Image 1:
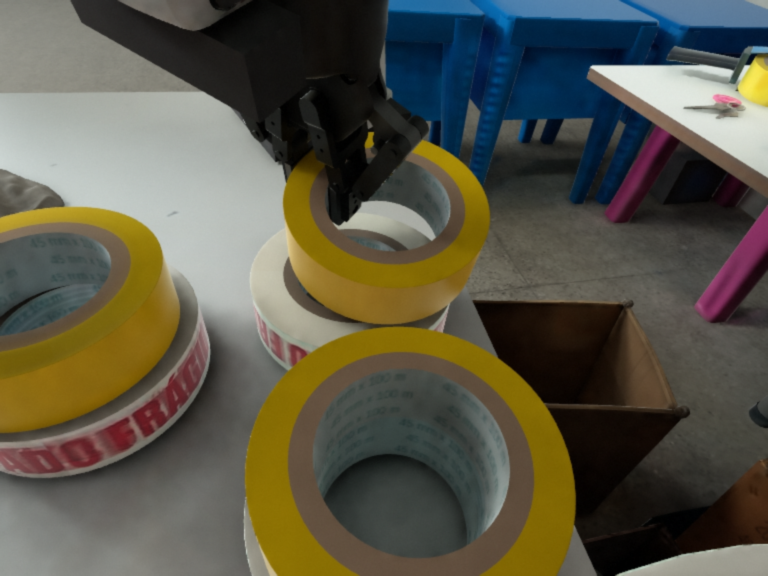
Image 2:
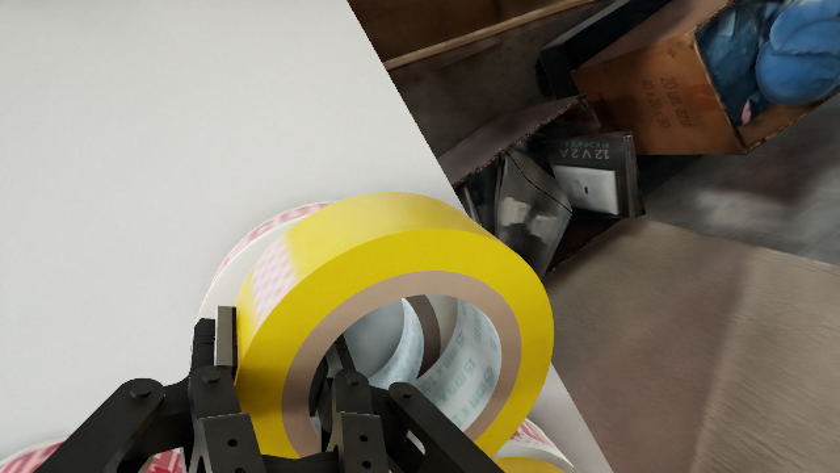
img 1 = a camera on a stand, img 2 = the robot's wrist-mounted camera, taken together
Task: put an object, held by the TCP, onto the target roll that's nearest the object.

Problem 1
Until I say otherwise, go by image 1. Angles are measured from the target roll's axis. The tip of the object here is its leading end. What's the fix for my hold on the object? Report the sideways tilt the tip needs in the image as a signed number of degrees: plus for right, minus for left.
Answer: 2°

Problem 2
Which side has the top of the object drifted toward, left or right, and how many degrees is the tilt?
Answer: Right, 2°

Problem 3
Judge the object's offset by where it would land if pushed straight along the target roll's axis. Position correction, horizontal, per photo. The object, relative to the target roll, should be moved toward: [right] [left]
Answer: Left

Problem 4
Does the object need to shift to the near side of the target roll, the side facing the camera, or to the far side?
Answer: near

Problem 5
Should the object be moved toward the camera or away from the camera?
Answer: toward the camera

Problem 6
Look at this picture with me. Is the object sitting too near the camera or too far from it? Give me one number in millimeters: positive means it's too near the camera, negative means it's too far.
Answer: -13.3 mm

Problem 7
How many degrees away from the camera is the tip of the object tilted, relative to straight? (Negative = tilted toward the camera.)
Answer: 13°

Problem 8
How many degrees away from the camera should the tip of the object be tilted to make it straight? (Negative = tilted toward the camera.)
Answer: -13°
